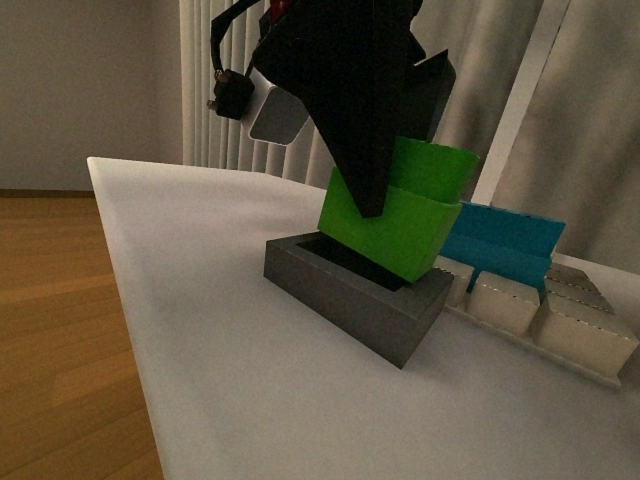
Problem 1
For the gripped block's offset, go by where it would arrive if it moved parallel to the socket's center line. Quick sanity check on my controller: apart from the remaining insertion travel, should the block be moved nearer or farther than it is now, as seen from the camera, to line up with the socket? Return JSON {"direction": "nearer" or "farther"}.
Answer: {"direction": "nearer"}
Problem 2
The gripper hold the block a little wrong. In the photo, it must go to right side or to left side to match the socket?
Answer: Left side
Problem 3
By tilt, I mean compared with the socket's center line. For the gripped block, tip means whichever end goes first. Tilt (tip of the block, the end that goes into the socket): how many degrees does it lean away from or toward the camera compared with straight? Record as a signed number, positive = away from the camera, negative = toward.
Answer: 3°
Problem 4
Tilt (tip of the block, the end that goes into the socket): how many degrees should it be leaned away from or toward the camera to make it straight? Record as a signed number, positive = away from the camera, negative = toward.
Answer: -3°
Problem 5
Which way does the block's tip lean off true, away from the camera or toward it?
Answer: Away
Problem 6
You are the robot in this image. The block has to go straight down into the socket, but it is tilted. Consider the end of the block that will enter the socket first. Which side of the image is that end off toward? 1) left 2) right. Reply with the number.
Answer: 1
